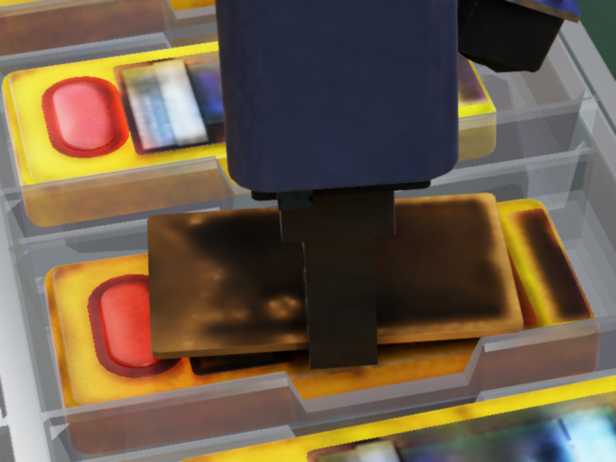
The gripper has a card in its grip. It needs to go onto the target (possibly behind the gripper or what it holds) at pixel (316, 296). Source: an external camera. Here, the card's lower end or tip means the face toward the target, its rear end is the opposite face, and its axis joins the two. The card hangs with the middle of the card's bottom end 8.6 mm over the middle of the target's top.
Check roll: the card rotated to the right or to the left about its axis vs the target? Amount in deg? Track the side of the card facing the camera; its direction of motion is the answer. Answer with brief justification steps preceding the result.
Across its lower end, its midline runs from (149, 288) to (508, 263)
Matched to the target, that would run from (150, 300) to (504, 251)
So it's rolled about 7° to the left
Final answer: Left, 7°
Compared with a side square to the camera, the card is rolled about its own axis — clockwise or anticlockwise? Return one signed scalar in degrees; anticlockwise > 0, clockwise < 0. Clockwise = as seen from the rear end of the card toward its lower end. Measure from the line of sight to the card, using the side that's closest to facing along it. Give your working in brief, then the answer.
Across its lower end, its midline runs from (149, 288) to (508, 263)
Square to the camera, that would run from (149, 282) to (509, 269)
So it's rolled about 3° anticlockwise
Final answer: 3
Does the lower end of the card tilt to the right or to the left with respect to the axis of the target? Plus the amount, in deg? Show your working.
Lower end at (329, 276)
10 mm back along its center line: (328, 242)
If it were straight, that would be at (328, 243)
The difference has a component of 0.3 px to the right
At about 4.18 px/mm, that's 0.3 / 4.18 = 0.1 mm
Its rear end leans asin(0.1 / 10) = 1° that way, so its lower end points to the left
Final answer: Left, 1°
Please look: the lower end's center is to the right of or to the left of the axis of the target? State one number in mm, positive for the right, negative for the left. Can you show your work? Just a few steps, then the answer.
Lower end at (329, 276), target at (316, 296)
Gap along the axis ≈ 8.6 mm
Pushed straight on, it lands at (330, 303)
Its miss has a component of 14.0 px to the right
Scale that way ≈ 4.1 px/mm
Offset = 14.0 / 4.1 = 3.4 mm
Final answer: 3.4
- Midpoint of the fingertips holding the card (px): (332, 280)
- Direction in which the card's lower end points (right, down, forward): [0.03, 0.81, 0.59]
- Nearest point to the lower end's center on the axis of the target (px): (315, 269)
